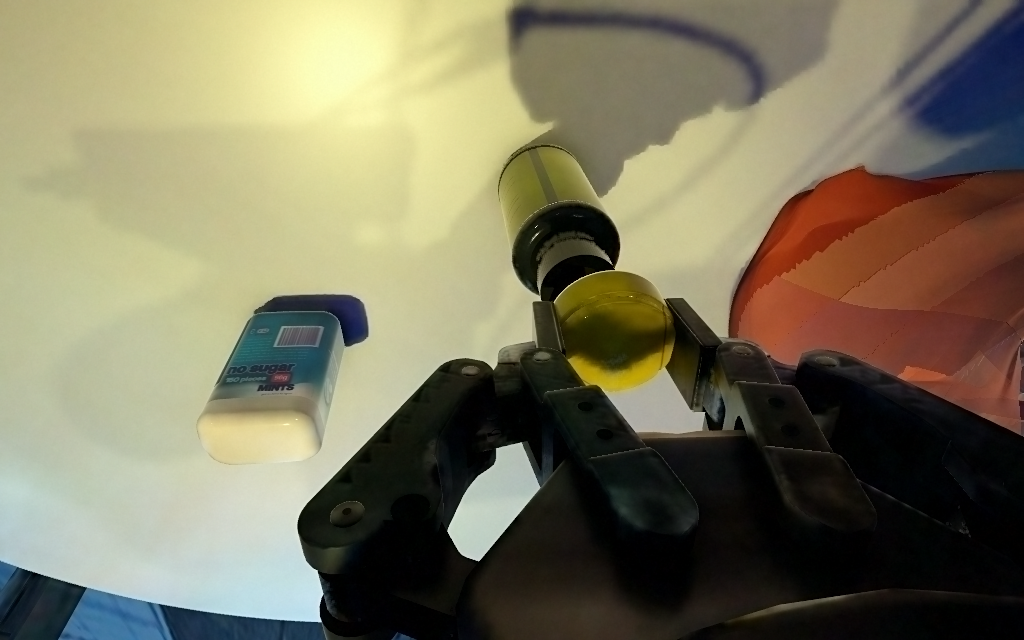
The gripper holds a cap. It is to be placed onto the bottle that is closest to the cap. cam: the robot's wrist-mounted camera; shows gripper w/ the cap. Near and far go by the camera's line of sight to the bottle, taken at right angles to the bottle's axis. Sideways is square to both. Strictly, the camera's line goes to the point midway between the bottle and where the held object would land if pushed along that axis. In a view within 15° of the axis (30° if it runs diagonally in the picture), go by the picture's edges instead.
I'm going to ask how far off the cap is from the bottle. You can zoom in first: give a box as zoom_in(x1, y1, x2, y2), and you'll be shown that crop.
zoom_in(430, 190, 650, 410)
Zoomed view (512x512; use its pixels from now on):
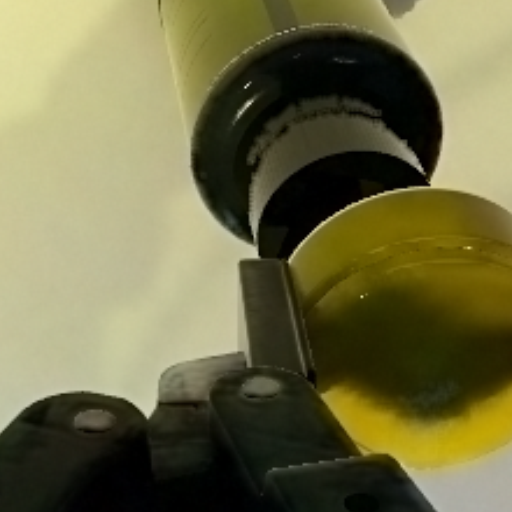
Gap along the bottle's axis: 33.0 mm
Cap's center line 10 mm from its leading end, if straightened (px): (427, 341)
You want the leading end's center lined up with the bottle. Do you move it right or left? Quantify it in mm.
5.1 mm left
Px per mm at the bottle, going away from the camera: 4.5
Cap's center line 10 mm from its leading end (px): (422, 343)
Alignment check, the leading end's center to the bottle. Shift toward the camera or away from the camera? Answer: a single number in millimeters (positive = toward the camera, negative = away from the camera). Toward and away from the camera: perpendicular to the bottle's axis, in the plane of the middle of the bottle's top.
-9.0
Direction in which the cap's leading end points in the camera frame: [-0.03, -0.64, 0.77]
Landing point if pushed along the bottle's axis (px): (359, 180)
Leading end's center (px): (409, 298)
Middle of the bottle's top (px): (347, 230)
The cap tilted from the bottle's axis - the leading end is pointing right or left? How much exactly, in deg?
4° right
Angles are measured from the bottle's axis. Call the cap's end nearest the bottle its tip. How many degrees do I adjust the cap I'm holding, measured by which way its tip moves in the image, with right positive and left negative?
-4°
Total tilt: 4°
